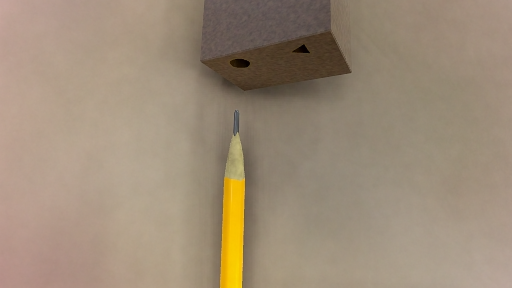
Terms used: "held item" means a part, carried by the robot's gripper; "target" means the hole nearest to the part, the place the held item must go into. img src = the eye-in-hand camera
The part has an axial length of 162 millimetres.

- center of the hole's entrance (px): [239, 63]
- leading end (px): [236, 109]
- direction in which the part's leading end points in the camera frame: [0.02, -0.98, 0.18]
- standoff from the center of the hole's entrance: 15 mm
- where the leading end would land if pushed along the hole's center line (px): [238, 72]
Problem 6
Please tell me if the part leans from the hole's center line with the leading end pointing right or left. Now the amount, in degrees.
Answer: left, 1°
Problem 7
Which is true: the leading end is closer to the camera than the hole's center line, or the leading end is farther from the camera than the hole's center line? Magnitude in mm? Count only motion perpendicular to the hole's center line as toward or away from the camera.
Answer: farther, 8 mm
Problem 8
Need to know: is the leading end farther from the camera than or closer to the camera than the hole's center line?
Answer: farther
